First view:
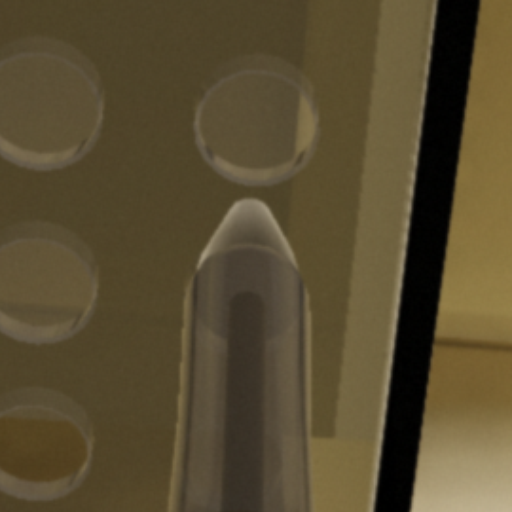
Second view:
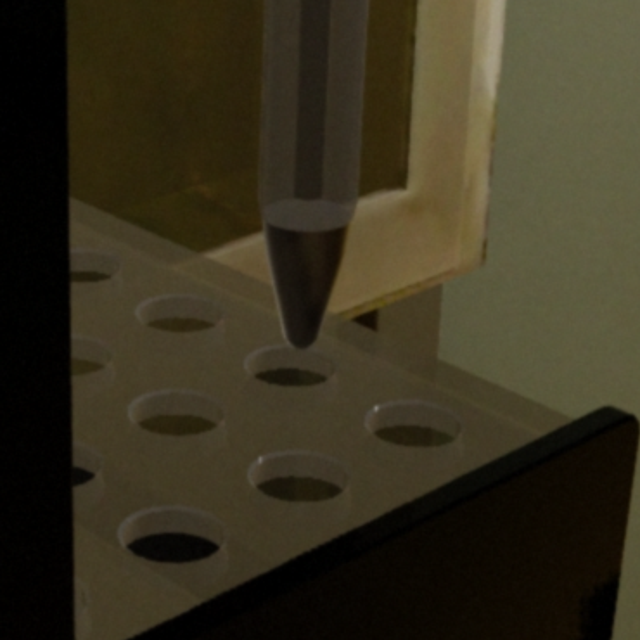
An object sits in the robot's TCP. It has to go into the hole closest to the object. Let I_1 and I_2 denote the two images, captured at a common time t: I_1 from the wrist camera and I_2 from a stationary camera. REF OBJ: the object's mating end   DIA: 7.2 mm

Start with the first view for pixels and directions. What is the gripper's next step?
It's lined up and straight, so guide it straight in.

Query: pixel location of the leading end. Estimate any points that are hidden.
(249, 212)

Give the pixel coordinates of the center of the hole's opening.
(256, 128)

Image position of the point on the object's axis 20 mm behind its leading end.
(247, 325)

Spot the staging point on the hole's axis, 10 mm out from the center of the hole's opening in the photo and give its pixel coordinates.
(256, 180)

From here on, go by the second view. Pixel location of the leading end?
(300, 344)

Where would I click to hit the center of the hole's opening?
(300, 476)

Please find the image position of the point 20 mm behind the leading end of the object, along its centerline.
(308, 169)

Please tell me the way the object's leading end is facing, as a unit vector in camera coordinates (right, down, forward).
[-0.01, 0.89, 0.46]

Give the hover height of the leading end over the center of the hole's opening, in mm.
16.2

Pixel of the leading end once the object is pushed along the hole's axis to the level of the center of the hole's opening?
(296, 474)

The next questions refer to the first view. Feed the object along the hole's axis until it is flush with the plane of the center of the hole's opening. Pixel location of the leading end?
(250, 127)
